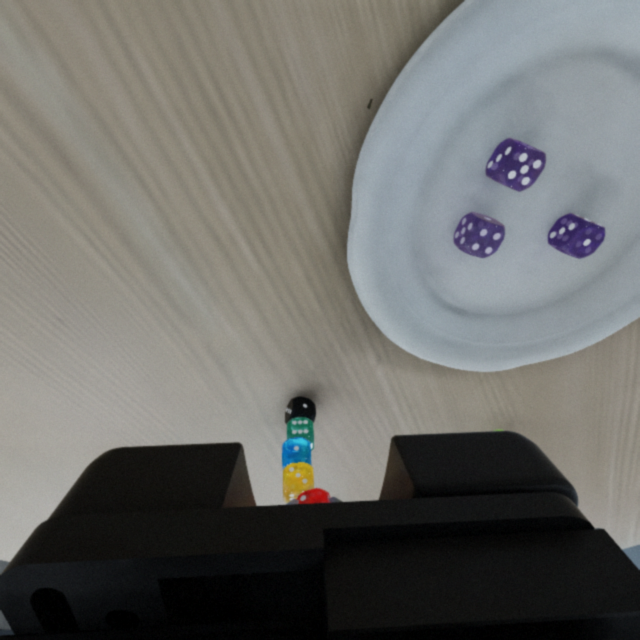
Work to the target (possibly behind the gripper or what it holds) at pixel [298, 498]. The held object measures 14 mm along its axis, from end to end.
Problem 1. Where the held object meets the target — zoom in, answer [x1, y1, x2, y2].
[260, 440, 370, 550]
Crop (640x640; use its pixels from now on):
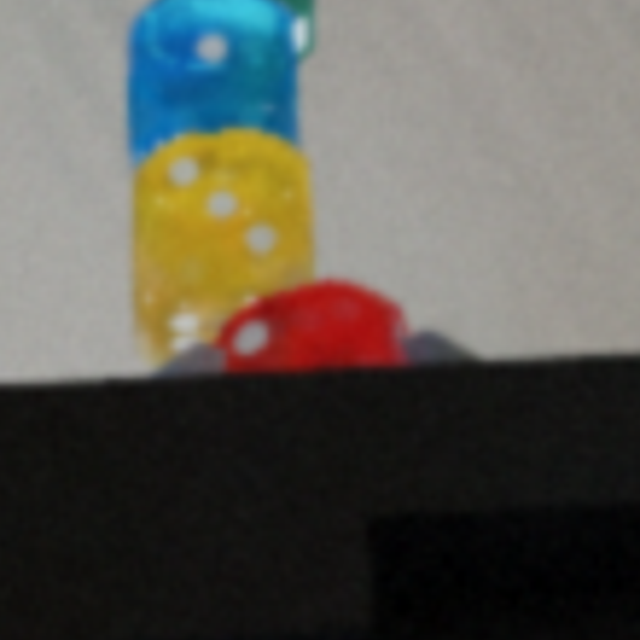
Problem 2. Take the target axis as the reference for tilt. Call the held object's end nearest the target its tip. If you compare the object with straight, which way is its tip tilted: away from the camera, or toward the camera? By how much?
Away from the camera, 12 degrees
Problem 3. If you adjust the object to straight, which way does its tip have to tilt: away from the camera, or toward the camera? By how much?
Toward the camera, 12 degrees
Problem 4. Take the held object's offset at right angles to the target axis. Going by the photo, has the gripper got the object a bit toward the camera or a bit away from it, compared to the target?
A bit toward the camera, 6 mm.
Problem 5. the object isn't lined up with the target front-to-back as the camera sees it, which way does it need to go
back, away from the camera
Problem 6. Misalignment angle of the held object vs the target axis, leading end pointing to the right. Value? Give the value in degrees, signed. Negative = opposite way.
+1
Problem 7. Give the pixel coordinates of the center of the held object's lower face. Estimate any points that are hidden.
[319, 346]
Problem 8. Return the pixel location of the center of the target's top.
[226, 342]
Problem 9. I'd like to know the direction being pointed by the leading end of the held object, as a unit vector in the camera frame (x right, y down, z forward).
[-0.05, -0.38, 0.92]
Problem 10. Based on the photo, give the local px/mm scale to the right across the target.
13.1
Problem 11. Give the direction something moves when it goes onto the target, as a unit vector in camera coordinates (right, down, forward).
[-0.06, -0.57, 0.82]
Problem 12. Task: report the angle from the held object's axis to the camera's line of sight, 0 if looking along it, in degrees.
49
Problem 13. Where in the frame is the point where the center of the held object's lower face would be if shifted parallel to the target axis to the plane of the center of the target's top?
[316, 292]
